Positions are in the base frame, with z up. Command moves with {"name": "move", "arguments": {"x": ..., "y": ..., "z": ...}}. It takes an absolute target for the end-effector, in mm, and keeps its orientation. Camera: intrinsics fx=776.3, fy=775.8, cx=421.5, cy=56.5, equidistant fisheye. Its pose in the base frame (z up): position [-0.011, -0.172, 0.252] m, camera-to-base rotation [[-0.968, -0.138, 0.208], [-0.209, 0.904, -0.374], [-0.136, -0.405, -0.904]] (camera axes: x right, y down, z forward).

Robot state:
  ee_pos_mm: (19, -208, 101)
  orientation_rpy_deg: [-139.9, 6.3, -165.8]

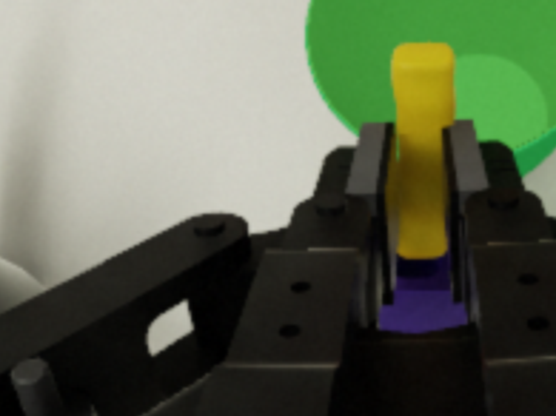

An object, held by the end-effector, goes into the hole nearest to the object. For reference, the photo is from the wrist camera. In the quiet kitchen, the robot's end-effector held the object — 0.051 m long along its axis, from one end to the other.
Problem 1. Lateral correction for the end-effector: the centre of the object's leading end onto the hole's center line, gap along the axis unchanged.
{"name": "move", "arguments": {"x": 21, "y": -206, "z": 102}}
